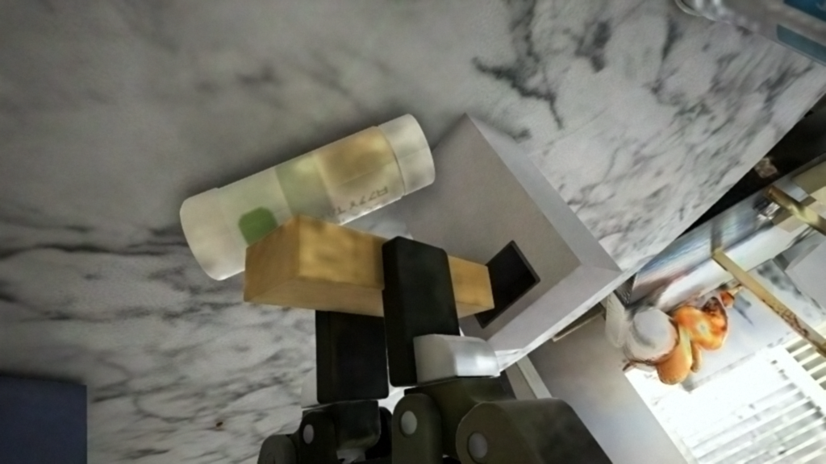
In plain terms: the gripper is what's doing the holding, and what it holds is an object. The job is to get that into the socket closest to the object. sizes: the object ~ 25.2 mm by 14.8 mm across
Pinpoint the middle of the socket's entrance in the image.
[497, 285]
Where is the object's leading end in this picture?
[462, 295]
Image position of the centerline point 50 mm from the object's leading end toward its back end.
[349, 274]
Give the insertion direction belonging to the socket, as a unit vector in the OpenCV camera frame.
[0.70, 0.14, 0.70]
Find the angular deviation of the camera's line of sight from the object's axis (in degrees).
39 degrees
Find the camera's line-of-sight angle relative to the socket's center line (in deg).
34 degrees
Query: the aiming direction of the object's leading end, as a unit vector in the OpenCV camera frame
[0.70, 0.21, 0.68]
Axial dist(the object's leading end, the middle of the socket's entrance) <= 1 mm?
no
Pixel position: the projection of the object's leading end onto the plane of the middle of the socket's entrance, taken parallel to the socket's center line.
[490, 297]
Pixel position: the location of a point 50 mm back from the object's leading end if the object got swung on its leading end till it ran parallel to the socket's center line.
[349, 289]
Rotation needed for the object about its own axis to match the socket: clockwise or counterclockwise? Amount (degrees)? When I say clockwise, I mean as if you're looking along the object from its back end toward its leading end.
counterclockwise, 21 degrees
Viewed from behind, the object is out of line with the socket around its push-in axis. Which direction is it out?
Clockwise
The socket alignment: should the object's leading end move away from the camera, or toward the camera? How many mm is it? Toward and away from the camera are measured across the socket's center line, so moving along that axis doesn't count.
toward, 2.9 mm
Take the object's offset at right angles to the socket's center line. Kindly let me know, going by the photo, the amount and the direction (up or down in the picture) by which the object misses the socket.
Down, 4.9 mm
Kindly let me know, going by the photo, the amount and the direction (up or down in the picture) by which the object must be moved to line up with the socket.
Up, 4.9 mm
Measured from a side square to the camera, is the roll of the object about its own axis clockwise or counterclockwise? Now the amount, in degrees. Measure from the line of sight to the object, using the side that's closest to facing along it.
counterclockwise, 23 degrees
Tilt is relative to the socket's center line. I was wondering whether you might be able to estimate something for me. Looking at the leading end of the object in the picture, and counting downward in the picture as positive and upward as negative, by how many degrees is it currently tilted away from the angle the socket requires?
+5°
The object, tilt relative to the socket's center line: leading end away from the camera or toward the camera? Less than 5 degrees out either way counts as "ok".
ok
